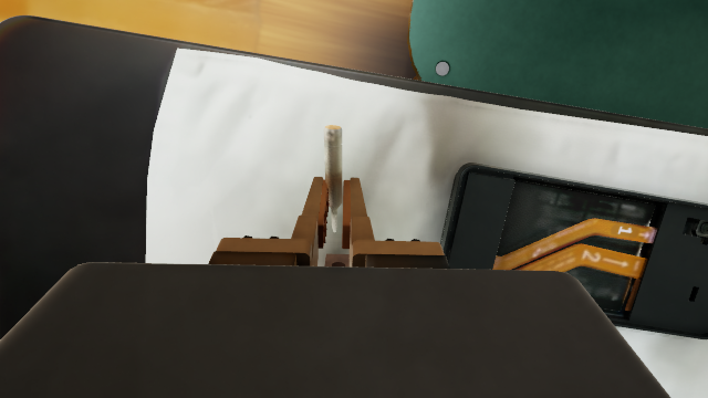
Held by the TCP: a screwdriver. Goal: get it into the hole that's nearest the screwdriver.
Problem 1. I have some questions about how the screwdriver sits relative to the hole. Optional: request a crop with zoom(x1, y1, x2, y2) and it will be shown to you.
zoom(280, 180, 400, 300)
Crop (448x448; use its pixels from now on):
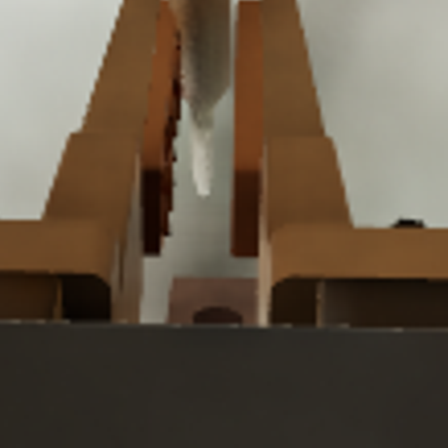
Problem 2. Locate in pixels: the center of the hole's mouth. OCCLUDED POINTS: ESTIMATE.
(217, 319)
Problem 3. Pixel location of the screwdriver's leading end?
(203, 194)
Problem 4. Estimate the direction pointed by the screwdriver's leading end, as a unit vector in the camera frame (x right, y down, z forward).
[-0.02, 0.80, 0.60]
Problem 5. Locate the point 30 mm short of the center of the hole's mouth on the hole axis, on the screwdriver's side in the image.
(216, 159)
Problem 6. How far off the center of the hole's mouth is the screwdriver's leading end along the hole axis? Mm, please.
23.8 mm
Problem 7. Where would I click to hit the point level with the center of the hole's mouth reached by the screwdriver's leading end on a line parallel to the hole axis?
(205, 319)
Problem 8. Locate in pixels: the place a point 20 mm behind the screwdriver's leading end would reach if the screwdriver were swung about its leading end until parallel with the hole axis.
(201, 73)
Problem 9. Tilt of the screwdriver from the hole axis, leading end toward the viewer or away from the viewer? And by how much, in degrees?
1.8 deg away
